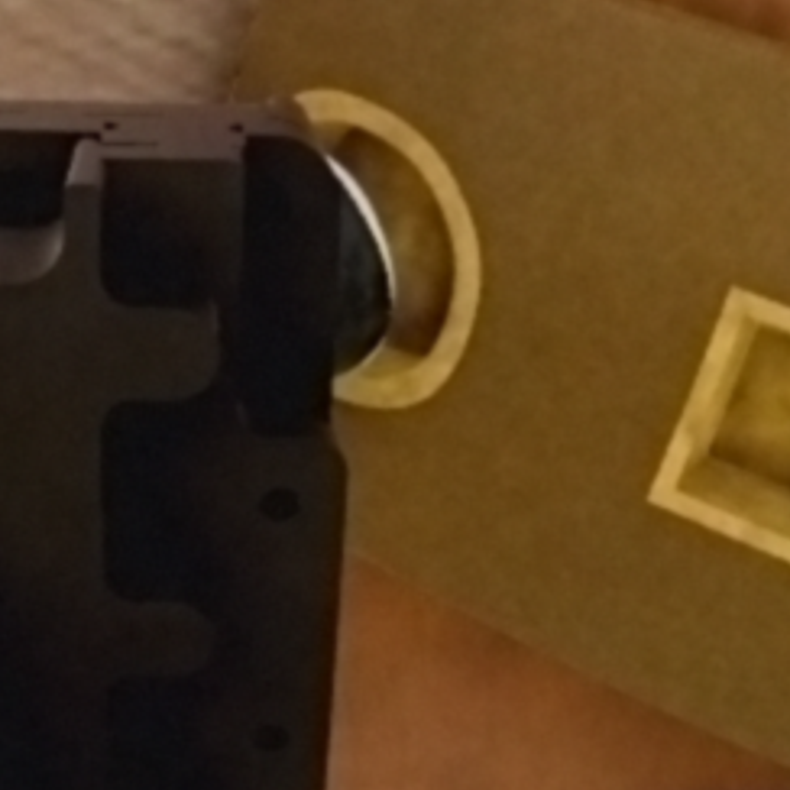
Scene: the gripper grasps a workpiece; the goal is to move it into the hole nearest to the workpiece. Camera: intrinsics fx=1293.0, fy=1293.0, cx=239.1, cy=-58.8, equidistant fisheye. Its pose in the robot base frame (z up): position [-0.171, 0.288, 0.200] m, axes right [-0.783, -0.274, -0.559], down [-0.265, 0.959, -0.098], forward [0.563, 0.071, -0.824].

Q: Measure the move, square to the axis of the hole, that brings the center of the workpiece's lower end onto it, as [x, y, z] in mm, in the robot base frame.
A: [-0.4, 0.2, 0.0]
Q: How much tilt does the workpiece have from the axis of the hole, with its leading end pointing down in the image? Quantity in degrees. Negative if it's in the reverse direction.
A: -2
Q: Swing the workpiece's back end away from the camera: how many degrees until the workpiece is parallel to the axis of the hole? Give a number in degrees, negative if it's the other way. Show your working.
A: If it were straight, the workpiece would be seen about 31° from end-on
It's seen about 49° from end-on
Its back end leans 49 - 31 = 18° away from the camera, so its leading end points towards the camera
=> -18
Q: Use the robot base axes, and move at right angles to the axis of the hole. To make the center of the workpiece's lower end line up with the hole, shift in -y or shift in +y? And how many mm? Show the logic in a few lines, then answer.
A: Move down in the image ≈ 0.3 mm, along [-0.54, 0.84, 0.00]
Move away from the camera ≈ -0.2 mm, along [0.84, 0.54, 0.00]
y: 0.3 × 0.84 + -0.2 × 0.54 = 0.1 mm
=> +y, 0.1 mm
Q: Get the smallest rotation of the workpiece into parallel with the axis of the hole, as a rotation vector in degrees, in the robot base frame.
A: [12, -14, 0]
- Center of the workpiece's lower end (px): (325, 252)
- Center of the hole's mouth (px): (351, 249)
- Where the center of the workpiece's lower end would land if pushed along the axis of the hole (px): (349, 247)
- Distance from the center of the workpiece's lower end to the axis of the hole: 0.4 mm
